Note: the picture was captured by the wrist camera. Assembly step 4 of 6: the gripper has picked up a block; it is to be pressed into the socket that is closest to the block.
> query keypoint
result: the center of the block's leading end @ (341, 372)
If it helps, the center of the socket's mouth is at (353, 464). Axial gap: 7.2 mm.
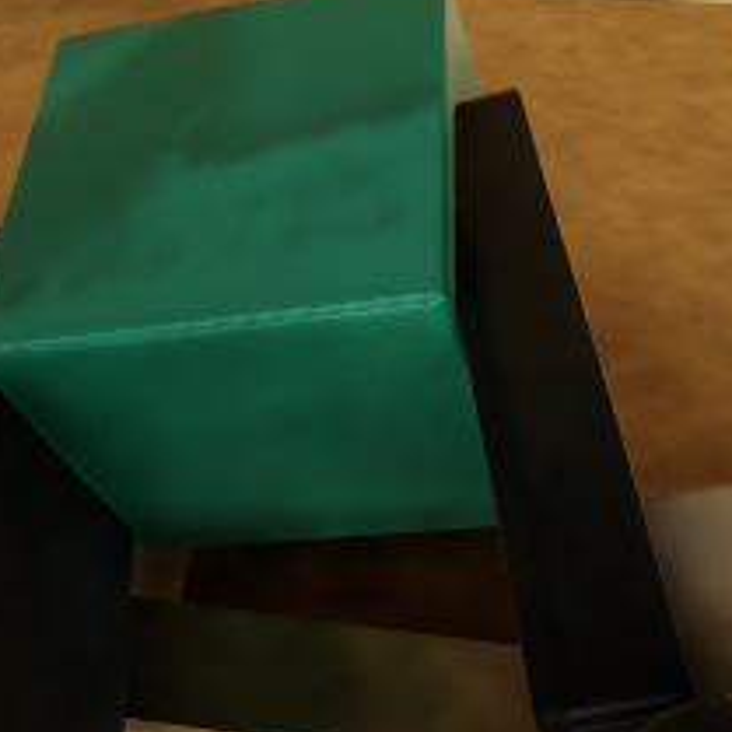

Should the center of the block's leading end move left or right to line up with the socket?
Right

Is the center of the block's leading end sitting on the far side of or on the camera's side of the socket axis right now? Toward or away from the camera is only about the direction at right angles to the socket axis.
Far side

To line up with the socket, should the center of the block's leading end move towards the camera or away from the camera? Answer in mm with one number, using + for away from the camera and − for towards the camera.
-2.9

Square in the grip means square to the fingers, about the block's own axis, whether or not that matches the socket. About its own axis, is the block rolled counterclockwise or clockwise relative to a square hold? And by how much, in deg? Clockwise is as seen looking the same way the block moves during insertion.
7.9 degrees clockwise

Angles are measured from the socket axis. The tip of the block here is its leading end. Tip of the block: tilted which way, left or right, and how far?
15.7° to the right

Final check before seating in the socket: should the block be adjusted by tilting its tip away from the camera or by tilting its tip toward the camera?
It should be adjusted by tilting its tip 12.9° toward the camera.

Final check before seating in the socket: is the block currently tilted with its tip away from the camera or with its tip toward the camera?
It is tilted with its tip 12.9° away from the camera.

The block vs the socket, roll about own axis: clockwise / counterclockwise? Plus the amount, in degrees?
3.2 degrees counterclockwise

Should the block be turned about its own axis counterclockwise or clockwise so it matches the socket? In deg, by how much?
3.2 degrees clockwise

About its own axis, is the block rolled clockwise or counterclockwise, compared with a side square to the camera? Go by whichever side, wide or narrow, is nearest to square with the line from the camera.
Clockwise

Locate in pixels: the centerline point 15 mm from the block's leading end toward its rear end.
(279, 260)

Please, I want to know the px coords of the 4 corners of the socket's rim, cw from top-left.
(210, 326), (548, 357), (544, 649), (118, 594)

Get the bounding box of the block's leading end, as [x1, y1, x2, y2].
[142, 210, 537, 553]

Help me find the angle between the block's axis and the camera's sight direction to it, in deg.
35.8

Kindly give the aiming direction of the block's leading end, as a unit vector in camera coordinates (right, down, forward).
[0.30, 0.66, 0.69]

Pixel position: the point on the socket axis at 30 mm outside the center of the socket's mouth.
(348, 152)

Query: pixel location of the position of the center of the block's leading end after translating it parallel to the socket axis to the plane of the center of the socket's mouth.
(342, 436)

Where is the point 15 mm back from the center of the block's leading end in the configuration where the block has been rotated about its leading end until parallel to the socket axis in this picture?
(337, 219)
